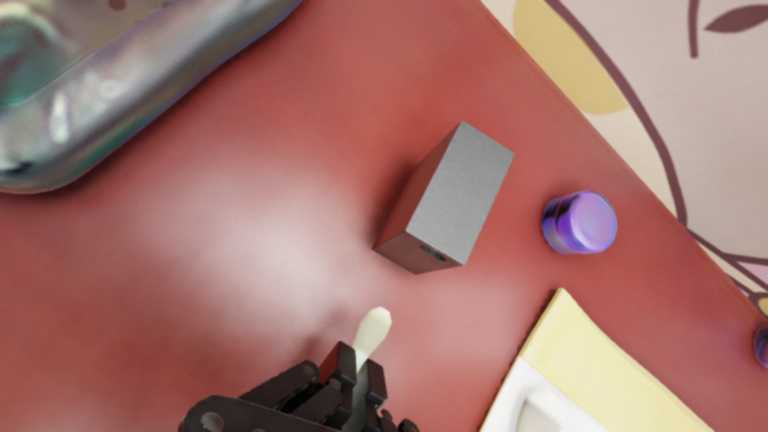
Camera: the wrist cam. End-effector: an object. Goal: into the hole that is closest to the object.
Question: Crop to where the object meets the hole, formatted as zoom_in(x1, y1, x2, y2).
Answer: zoom_in(310, 190, 490, 370)
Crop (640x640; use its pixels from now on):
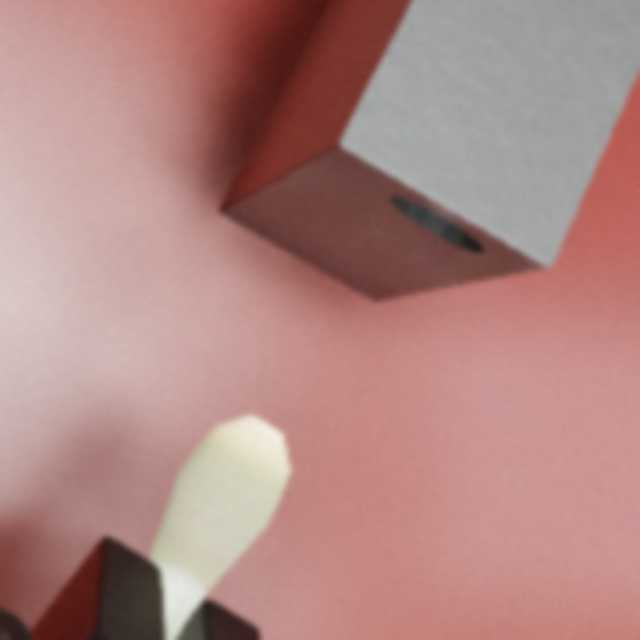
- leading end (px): (267, 424)
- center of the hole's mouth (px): (437, 225)
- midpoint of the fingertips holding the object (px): (132, 628)
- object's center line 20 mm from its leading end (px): (167, 592)
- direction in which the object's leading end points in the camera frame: [0.52, -0.83, 0.18]
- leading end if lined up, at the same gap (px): (328, 451)
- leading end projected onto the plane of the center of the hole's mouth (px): (376, 206)
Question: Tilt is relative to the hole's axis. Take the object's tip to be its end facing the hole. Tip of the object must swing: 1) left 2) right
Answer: 1
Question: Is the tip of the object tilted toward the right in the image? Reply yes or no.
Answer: yes
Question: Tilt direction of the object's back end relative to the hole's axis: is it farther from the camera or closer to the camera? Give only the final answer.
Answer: farther
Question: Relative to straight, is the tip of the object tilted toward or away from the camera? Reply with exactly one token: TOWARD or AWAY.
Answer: TOWARD
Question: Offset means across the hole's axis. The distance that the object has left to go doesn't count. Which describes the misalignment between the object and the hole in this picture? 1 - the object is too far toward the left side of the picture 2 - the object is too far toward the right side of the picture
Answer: 1
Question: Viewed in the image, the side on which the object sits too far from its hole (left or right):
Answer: Left
